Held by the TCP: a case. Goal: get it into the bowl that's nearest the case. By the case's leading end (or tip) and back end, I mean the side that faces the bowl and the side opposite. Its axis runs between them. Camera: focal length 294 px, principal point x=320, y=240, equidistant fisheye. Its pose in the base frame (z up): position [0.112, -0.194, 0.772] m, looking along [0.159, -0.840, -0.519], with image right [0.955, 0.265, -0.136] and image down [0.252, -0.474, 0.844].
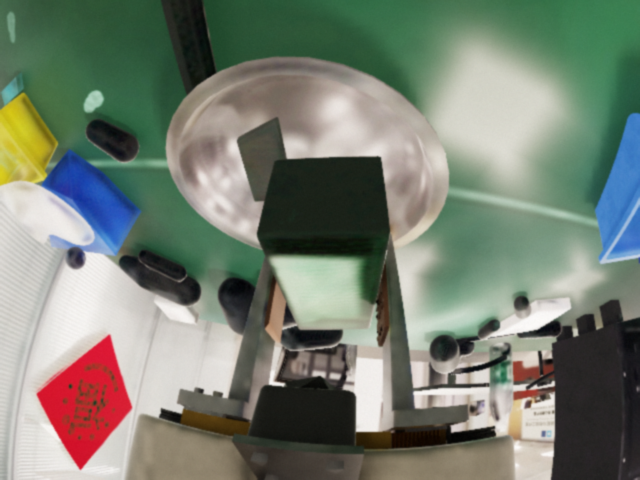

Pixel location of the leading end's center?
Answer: x=333, y=229
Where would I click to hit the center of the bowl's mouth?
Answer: x=300, y=194
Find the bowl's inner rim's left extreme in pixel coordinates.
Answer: x=181, y=175
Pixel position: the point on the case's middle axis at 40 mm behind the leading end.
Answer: x=329, y=296
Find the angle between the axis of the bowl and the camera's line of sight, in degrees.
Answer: 51 degrees
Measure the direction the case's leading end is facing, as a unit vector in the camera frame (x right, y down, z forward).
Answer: [0.06, -0.82, 0.57]
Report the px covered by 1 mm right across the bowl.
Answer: 1.5
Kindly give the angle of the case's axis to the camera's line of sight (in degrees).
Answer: 53 degrees
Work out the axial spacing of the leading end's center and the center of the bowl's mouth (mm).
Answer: 34.3 mm
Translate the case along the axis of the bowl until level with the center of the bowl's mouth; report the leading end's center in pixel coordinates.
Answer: x=339, y=183
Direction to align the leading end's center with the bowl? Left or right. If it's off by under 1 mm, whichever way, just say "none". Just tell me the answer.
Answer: left
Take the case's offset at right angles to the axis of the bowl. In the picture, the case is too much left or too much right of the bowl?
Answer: Too much right
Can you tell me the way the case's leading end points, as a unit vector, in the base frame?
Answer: [-0.05, -0.08, -1.00]
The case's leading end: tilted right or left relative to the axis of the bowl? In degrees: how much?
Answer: left, 4 degrees
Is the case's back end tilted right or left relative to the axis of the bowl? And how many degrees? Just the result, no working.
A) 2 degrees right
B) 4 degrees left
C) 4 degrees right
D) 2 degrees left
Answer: C
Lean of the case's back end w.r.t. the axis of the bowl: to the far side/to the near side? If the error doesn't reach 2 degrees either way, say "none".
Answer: near side
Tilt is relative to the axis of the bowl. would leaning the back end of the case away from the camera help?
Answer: yes
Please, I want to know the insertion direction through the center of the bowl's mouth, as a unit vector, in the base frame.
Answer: [0.00, 0.00, -1.00]
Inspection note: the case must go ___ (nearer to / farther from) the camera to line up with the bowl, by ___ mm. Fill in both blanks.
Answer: Farther from, 17.5 mm
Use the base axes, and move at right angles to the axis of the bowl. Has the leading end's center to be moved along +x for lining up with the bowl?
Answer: no
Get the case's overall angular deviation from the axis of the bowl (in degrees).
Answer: 6 degrees
